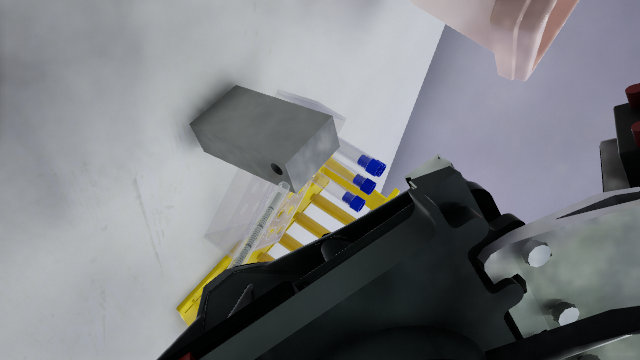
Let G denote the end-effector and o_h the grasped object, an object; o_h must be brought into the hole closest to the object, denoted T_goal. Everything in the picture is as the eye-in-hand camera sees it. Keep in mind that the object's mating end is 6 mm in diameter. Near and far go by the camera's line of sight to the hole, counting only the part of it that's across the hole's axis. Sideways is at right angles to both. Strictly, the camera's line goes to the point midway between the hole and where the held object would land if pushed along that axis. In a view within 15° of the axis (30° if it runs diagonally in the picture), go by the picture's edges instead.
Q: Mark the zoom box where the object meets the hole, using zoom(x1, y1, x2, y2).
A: zoom(220, 130, 330, 240)
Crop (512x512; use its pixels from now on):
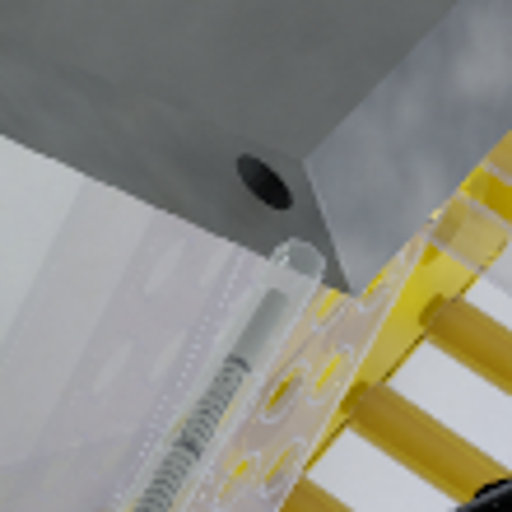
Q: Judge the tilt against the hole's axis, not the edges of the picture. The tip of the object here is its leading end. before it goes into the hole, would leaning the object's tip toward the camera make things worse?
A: no
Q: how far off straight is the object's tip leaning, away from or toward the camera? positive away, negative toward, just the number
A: +19°
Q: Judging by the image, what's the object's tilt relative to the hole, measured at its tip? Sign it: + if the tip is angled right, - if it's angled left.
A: -9°
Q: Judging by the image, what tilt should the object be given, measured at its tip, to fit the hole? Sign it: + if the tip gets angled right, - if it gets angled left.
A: 9°
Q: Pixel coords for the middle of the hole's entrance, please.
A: (263, 183)
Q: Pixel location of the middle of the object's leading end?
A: (305, 252)
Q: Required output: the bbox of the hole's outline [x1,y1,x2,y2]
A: [235, 155, 292, 210]
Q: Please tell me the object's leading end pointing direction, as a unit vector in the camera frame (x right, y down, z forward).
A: [0.33, -0.63, 0.71]
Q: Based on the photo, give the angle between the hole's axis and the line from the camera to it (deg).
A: 65°
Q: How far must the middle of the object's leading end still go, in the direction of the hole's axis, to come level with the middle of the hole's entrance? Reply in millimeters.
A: 2.8 mm
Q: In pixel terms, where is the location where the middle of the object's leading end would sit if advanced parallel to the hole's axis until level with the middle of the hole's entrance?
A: (320, 236)
